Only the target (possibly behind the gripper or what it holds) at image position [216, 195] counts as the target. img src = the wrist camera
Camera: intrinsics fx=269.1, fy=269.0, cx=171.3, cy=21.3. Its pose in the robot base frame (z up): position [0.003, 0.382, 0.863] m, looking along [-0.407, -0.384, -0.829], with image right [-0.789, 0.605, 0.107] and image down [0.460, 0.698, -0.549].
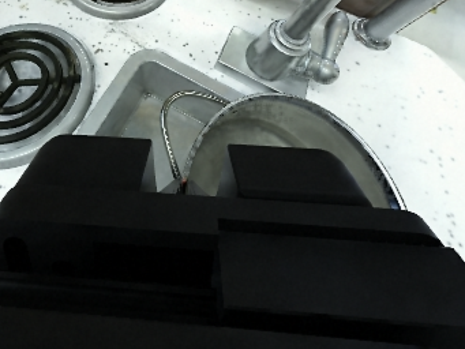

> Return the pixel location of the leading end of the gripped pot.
[251, 210]
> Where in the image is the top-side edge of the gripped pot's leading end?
[242, 131]
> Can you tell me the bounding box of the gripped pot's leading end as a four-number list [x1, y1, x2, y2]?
[177, 131, 322, 318]
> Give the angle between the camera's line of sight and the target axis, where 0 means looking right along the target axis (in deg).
14°
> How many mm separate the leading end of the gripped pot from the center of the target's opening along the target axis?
Can't tell exactly when looking along the axis: roughly 15 to 42 mm. A side view would settle it.
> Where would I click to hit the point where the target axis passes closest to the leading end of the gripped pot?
[228, 195]
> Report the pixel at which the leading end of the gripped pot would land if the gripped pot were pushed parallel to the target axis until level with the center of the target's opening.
[236, 209]
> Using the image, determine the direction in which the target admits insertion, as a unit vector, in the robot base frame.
[0.00, 0.00, -1.00]
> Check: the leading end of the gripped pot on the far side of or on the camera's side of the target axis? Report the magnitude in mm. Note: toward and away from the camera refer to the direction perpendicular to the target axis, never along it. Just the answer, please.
Far side, 15 mm
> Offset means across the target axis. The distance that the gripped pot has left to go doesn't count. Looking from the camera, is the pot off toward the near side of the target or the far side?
Far side
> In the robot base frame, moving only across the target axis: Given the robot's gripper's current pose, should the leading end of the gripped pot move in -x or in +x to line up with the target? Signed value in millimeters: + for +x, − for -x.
6
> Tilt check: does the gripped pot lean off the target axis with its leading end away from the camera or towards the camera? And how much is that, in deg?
Towards, 4°
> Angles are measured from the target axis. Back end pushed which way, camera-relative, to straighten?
Toward the camera.
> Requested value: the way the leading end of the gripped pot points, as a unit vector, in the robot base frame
[0.05, -0.06, -1.00]
